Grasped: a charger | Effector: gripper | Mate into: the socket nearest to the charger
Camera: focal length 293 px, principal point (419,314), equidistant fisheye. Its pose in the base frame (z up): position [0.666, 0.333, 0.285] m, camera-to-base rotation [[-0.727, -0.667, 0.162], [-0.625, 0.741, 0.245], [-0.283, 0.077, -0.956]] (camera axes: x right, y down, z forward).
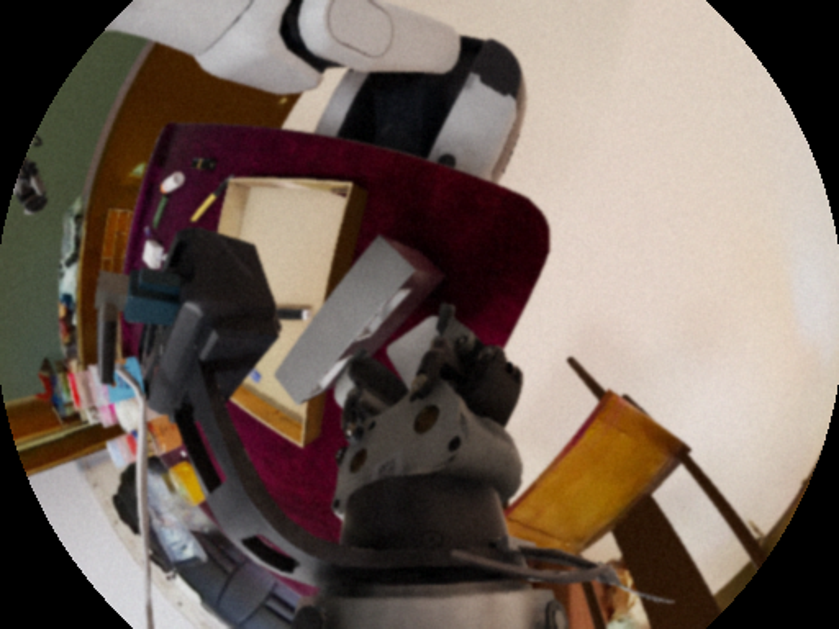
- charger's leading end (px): (413,333)
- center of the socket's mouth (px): (383,315)
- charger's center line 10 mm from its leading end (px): (420,345)
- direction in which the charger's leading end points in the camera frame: [-0.53, -0.78, 0.33]
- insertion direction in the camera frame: [-0.69, -0.71, 0.15]
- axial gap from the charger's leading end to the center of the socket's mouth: 26.3 mm
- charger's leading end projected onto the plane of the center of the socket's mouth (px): (388,308)
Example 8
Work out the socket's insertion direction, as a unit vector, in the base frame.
[1.00, -0.05, 0.00]
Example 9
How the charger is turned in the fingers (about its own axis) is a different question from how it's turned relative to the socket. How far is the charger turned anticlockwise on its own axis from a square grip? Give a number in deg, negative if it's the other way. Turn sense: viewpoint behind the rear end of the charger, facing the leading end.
-16
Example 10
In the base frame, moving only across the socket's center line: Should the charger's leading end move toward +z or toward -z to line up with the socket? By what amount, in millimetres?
Unclear from this view: somewhere between 9.0 mm -z and 4.0 mm +z. A closer look or another angle would help.
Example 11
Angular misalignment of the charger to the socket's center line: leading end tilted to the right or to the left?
right
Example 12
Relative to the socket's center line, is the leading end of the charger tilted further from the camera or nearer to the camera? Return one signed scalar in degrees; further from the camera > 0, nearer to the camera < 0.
10
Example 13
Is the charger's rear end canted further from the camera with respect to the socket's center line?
no
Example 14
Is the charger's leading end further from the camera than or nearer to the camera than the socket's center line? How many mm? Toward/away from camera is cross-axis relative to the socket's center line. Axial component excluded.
Can't tell exactly from this view: probably between 17.0 mm nearer and 5.0 mm further. A closer look or another angle would help.
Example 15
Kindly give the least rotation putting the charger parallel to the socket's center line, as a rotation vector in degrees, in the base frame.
[-1, -13, 6]
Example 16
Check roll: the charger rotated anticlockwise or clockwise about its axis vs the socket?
clockwise
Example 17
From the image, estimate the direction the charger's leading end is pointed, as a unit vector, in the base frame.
[0.96, -0.16, -0.22]
